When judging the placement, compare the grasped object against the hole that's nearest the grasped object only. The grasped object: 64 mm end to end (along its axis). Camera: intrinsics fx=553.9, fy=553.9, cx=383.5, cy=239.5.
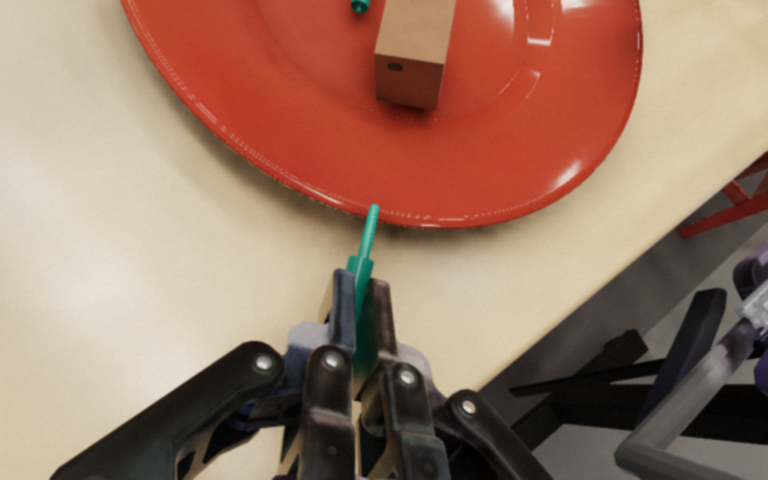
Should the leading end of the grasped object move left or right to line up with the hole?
Left

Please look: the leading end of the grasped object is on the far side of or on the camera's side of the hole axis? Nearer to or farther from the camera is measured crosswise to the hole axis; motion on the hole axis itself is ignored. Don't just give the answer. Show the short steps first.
Leading end at (375, 204), hole at (394, 66)
Gap along the axis ≈ 64.5 mm
Pushed straight in, it lands at (405, 60)
Its miss has a component of 8.6 px towards the camera
Scale that way ≈ 1.47 px/mm
Offset = 8.6 / 1.47 = 5.9 mm
Final answer: Camera's side

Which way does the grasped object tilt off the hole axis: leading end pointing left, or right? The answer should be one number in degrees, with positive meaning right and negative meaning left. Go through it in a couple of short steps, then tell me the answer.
Leading end at (375, 204)
30 mm back along its center line: (357, 282)
If it were straight, that would be at (359, 281)
The difference has a component of 1.6 px left
At about 2.8 px/mm, that's 1.6 / 2.8 = 0.6 mm
Its tail end leans asin(0.6 / 30) = 1° that way, so its leading end points right
Final answer: 1
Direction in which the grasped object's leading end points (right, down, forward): [0.21, -0.94, 0.26]
